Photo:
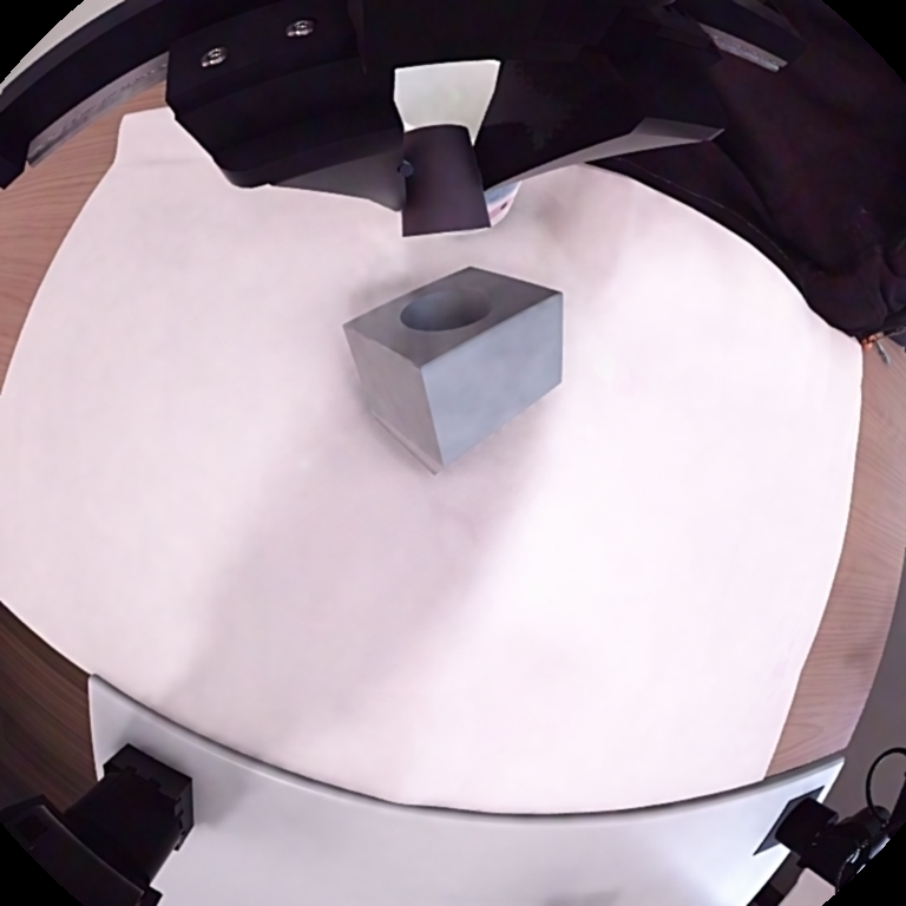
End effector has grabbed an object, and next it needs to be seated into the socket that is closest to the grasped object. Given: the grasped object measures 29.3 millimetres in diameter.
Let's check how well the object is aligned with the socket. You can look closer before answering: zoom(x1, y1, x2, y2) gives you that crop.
zoom(350, 70, 650, 370)
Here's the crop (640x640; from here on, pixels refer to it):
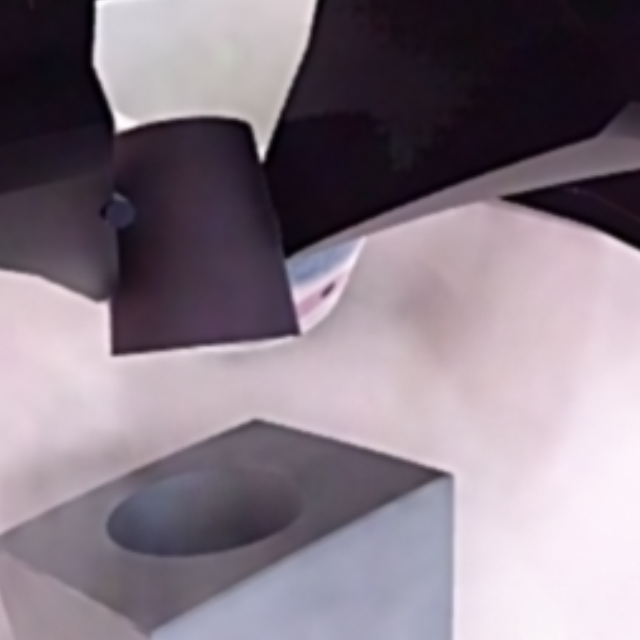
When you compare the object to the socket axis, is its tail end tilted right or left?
Right
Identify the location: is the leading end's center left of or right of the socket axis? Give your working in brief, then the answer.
Leading end at (205, 343), socket at (205, 507)
Gap along the axis ≈ 28.0 mm
Pushed straight in, it lands at (231, 500)
Its miss has a component of 26.1 px right
Scale that way ≈ 5.99 px/mm
Offset = 26.1 / 5.99 = 4.4 mm
=> Right
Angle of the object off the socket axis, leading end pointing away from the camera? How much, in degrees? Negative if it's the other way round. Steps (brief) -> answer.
If it were straight, the object would be seen about 76° from end-on
It's seen about 88° from end-on
Its tail end leans 88 - 76 = 12° farther from the camera, so its leading end points closer to the camera
=> -12
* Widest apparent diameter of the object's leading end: 192 px
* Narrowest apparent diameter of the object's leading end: 7 px
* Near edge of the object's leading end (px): (209, 346)
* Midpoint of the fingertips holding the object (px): (184, 269)
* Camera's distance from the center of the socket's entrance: 14.6 cm
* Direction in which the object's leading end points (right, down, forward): [0.11, 0.83, 0.55]
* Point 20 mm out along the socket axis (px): (186, 397)
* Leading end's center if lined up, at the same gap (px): (177, 349)
